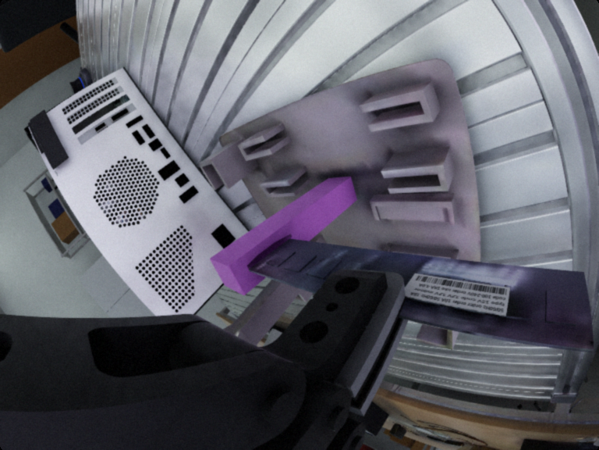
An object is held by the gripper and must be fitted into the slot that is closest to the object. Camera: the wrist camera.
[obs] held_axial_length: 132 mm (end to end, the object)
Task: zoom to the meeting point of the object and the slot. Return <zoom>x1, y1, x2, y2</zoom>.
<zoom>180, 70, 520, 410</zoom>
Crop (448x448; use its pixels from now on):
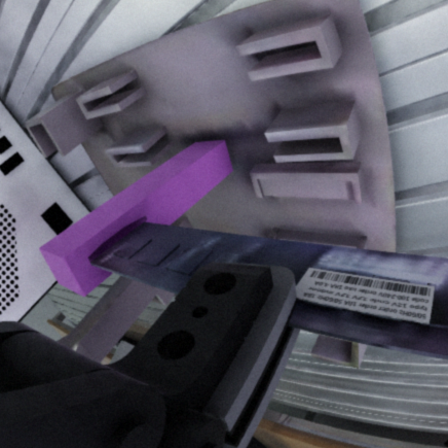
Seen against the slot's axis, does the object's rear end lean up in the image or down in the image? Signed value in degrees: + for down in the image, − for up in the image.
0
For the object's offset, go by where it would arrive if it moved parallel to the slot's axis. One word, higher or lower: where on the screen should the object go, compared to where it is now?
higher
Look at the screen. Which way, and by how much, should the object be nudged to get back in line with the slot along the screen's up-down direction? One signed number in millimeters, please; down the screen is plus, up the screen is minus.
-1.7 mm
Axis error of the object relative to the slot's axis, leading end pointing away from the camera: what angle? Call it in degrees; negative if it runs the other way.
0
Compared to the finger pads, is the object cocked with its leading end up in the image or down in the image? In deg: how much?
0°
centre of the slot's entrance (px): [119, 237]
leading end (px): [119, 242]
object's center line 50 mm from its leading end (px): [226, 266]
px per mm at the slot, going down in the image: 2.6
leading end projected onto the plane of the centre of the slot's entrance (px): [118, 242]
